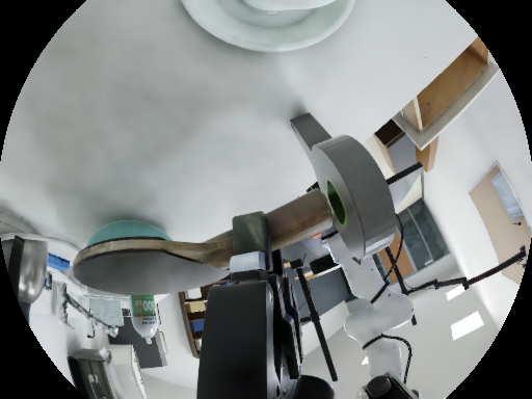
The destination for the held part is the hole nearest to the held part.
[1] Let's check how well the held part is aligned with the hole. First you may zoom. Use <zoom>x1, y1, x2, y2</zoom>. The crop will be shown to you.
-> <zoom>190, 80, 430, 320</zoom>
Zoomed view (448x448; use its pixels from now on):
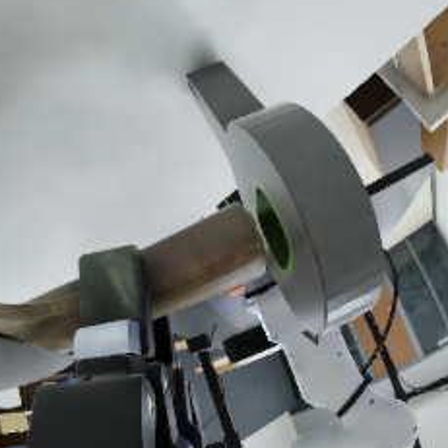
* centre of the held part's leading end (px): [253, 237]
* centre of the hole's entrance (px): [271, 230]
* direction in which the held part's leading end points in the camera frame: [0.91, -0.41, -0.10]
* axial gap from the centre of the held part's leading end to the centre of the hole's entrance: 6.3 mm
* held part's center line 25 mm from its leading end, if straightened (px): [193, 263]

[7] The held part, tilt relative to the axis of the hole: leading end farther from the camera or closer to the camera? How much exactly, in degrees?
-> 1° farther

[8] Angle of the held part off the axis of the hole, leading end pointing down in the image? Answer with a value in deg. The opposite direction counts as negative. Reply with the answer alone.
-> -2

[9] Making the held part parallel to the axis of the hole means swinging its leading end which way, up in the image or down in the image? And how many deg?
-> 2° down

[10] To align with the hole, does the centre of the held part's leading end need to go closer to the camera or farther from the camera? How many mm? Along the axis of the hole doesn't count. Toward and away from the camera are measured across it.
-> Unclear from this view: somewhere between 10.0 mm closer and 6.0 mm farther. I'd look again from closer, or from another side.
